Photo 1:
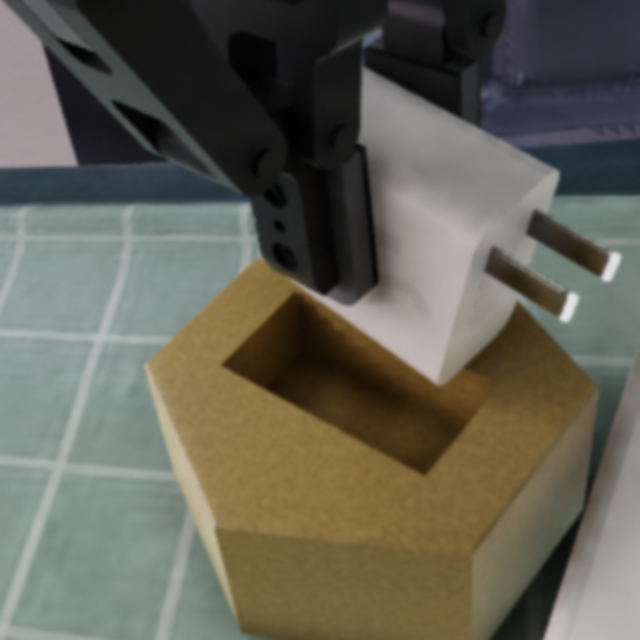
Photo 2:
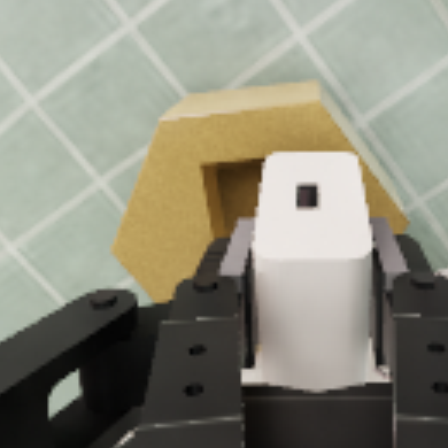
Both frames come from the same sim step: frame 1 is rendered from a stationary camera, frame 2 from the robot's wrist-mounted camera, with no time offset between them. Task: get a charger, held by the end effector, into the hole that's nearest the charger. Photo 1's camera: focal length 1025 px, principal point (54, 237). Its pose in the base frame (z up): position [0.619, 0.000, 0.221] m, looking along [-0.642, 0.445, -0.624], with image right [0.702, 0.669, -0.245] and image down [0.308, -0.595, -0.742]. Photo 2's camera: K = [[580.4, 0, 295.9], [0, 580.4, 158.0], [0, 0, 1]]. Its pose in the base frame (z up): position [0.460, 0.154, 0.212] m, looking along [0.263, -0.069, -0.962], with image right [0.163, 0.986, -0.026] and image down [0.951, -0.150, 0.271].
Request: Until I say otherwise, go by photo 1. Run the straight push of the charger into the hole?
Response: No. Tilt the charger's tail end 8° left and 7° away from the camera, pivoting on its leading end. Roll it 5° counterclockwise, as seen from its tail end. Shift the charger 7 mm left and 17 mm towards the camera. Then guide it straight in.
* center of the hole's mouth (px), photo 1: (353, 374)
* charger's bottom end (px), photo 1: (377, 294)
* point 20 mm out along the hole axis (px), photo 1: (347, 310)
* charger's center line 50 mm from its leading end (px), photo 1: (407, 132)
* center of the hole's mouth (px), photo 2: (257, 238)
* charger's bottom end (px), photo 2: (312, 225)
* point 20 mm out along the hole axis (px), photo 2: (251, 266)
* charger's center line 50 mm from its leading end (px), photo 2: (314, 348)
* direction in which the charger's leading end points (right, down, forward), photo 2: [0.02, -0.45, 0.89]
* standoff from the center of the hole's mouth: 7 mm
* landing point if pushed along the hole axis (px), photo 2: (312, 217)
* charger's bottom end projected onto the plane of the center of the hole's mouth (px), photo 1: (379, 315)

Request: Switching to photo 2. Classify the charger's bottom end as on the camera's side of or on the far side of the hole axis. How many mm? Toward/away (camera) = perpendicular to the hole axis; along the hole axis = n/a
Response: camera's side, 9 mm
